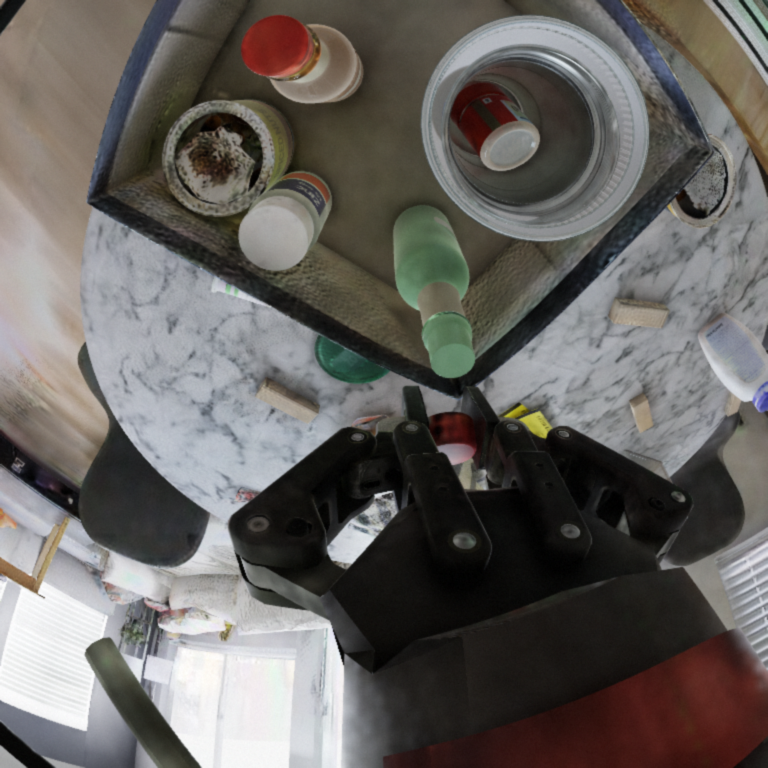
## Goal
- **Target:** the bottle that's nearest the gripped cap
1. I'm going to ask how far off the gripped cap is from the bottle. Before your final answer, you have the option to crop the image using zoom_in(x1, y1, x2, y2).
zoom_in(370, 320, 540, 490)
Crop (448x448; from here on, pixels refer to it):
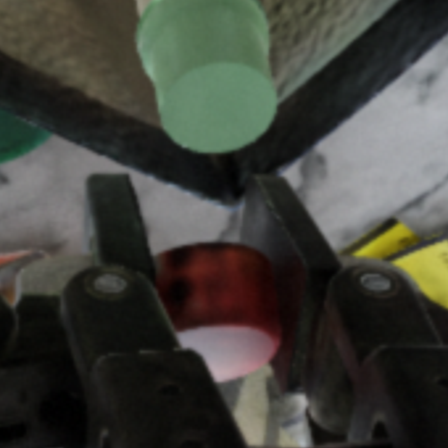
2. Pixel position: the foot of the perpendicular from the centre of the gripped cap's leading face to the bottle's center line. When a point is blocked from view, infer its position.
[249, 255]
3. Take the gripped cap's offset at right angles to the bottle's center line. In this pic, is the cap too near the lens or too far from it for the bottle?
Too far
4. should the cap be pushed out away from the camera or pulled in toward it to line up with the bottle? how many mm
pulled in toward the camera, 3.8 mm
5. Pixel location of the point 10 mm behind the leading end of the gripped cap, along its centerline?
[205, 336]
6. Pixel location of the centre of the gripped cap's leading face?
[198, 280]
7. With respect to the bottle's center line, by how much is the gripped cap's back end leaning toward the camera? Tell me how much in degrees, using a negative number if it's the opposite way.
-11
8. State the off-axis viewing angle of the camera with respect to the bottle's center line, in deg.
41
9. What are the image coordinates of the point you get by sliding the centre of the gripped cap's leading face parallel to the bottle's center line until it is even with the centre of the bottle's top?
[175, 133]
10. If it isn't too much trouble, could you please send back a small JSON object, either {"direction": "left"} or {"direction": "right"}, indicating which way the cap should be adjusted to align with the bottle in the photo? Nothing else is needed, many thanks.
{"direction": "right"}
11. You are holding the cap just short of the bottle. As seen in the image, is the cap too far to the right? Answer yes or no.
No
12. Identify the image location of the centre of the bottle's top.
[219, 109]
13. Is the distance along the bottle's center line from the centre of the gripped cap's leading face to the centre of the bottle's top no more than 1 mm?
no
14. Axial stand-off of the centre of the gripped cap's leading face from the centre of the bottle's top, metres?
0.0356 m
